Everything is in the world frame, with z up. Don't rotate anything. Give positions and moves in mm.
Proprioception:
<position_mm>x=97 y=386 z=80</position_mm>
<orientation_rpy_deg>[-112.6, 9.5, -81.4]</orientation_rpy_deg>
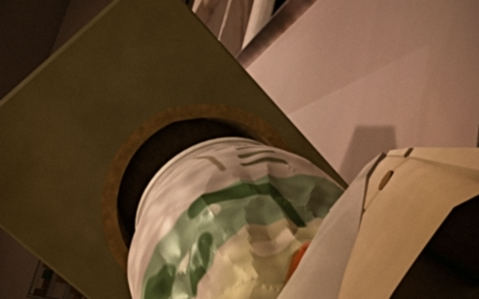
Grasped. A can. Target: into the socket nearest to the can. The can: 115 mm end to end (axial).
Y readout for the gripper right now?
386 mm
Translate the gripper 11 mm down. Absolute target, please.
x=97 y=386 z=69
